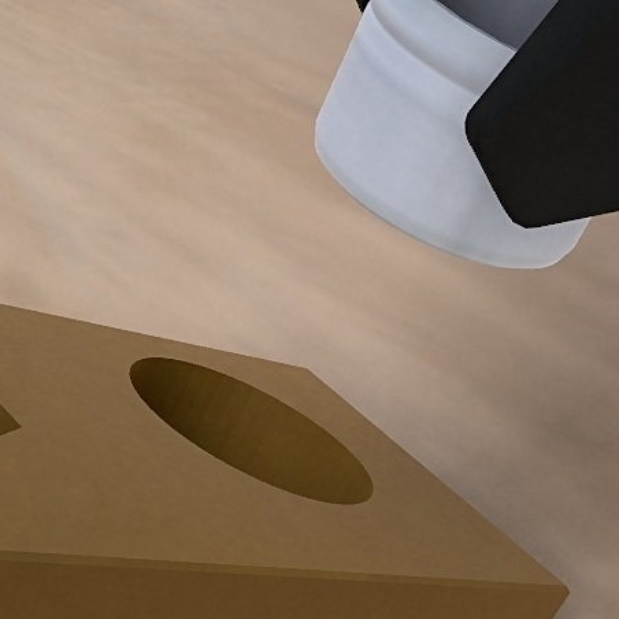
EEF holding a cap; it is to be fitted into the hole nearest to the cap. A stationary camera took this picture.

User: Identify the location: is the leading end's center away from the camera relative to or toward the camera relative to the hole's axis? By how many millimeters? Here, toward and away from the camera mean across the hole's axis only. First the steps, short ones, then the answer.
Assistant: Leading end at (436, 199), hole at (253, 428)
Gap along the axis ≈ 36.0 mm
Pushed straight in, it lands at (291, 463)
Its miss has a component of 12.5 px toward the camera
Scale that way ≈ 2.36 px/mm
Offset = 12.5 / 2.36 = 5.3 mm
So: toward, 5.3 mm
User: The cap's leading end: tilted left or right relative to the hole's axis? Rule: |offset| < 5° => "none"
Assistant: none
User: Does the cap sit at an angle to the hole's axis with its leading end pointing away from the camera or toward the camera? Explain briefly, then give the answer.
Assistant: If it were straight, the cap would be seen about 84° from end-on
It's seen about 71° from end-on
Its back end leans 84 - 71 = 13° toward the camera, so its leading end points away from the camera
So: away
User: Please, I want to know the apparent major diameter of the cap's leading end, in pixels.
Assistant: 276 px
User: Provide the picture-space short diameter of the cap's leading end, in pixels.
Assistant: 96 px
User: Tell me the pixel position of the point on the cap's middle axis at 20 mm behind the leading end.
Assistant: (521, 33)
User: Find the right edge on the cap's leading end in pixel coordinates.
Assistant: (560, 260)
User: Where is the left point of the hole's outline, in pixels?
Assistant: (133, 363)
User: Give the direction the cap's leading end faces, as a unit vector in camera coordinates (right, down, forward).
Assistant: [-0.35, 0.72, 0.61]
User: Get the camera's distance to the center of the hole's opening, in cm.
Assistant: 18.9 cm
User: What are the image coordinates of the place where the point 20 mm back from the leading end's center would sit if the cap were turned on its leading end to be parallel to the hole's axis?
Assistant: (528, 31)
